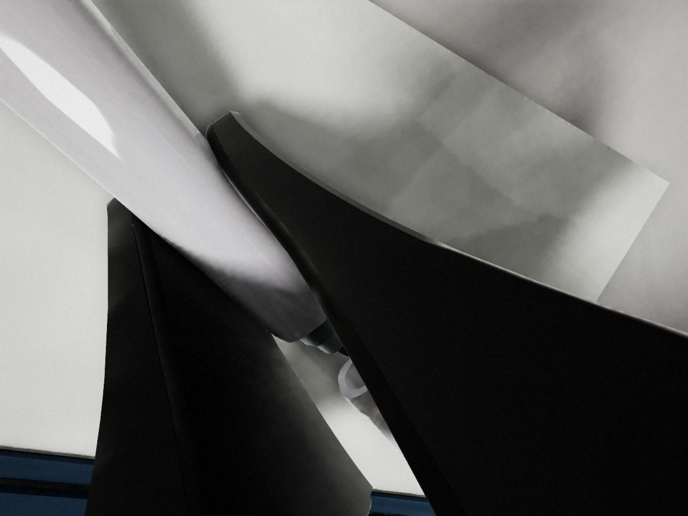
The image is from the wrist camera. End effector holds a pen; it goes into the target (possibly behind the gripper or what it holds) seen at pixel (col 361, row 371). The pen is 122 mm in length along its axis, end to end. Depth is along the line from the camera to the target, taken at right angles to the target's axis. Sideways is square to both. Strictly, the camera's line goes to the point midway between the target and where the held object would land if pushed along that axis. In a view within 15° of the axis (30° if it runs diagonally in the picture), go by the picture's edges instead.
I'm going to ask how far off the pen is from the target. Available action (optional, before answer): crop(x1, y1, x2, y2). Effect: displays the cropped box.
crop(270, 250, 450, 430)
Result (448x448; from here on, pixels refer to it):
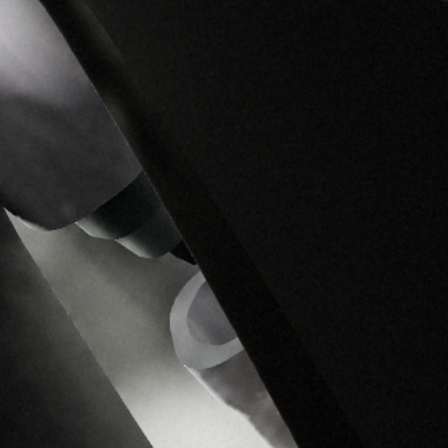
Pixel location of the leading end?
[195, 262]
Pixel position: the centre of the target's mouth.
[227, 301]
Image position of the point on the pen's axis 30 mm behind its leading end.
[29, 93]
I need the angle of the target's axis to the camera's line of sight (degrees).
52.6 deg
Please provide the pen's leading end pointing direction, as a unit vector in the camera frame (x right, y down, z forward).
[0.48, 0.66, 0.57]
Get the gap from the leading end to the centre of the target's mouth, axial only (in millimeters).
8.8 mm
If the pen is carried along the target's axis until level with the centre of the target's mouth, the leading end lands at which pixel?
[237, 313]
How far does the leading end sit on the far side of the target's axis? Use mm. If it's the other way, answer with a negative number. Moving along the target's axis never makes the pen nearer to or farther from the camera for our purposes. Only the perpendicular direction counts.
-2.8
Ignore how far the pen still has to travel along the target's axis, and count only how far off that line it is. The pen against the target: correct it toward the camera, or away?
away
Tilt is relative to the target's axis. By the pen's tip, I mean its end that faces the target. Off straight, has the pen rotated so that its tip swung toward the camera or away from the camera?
Away from the camera
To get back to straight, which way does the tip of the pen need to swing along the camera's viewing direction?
Toward the camera
